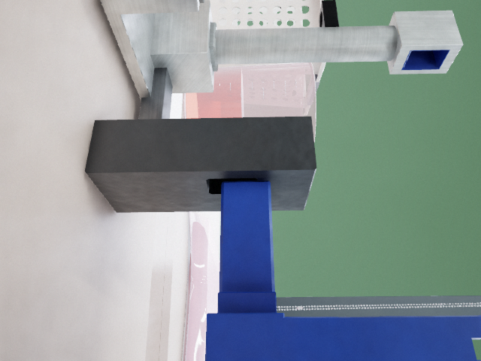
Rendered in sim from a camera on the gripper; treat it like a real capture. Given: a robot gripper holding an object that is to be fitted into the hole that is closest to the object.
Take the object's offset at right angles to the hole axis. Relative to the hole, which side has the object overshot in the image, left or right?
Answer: Right
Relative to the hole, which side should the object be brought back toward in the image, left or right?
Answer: Left
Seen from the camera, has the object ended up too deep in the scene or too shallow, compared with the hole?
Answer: Too shallow
